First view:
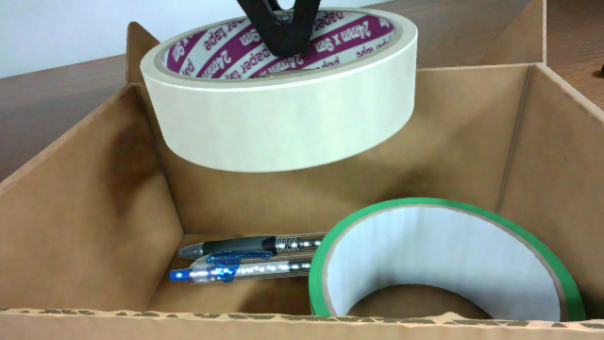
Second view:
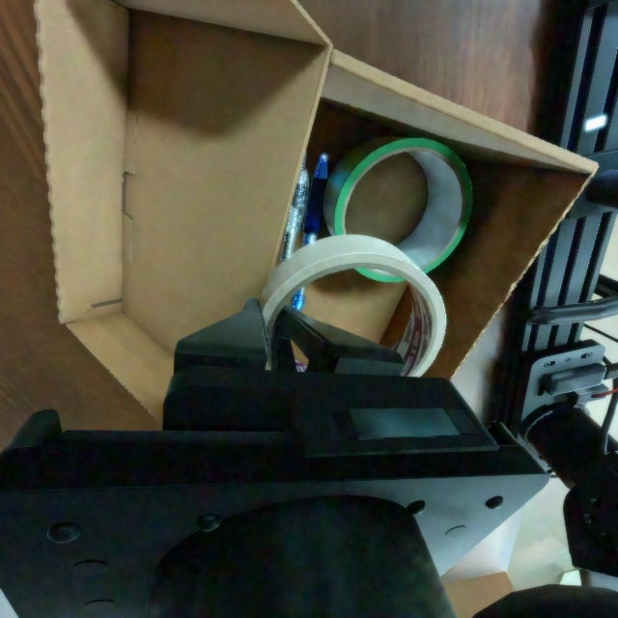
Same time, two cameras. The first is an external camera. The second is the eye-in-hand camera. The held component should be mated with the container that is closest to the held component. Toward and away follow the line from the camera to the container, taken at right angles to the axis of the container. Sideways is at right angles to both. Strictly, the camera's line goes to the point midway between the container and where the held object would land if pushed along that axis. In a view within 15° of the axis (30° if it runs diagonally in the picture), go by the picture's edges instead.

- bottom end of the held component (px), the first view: [287, 105]
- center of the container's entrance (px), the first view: [307, 147]
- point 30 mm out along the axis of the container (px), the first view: [298, 56]
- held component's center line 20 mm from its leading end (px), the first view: [279, 51]
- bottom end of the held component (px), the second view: [342, 316]
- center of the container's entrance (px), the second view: [385, 306]
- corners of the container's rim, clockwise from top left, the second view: [328, 63], [587, 172], [413, 429], [236, 405]
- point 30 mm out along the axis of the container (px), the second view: [405, 337]
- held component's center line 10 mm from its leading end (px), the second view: [345, 326]
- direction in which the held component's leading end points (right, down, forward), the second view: [-0.09, -0.51, 0.86]
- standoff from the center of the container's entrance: 4.7 mm
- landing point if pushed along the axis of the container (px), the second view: [340, 311]
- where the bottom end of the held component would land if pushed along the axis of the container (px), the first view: [288, 117]
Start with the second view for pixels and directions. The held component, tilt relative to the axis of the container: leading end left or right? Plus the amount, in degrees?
right, 1 degree
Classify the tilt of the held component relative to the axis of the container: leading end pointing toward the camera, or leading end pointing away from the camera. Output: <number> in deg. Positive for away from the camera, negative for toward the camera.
0
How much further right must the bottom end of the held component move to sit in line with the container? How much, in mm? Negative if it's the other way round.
23.0
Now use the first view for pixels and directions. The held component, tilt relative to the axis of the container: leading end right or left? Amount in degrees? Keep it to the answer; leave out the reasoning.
right, 1 degree
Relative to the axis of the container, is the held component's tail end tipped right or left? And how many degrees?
left, 1 degree
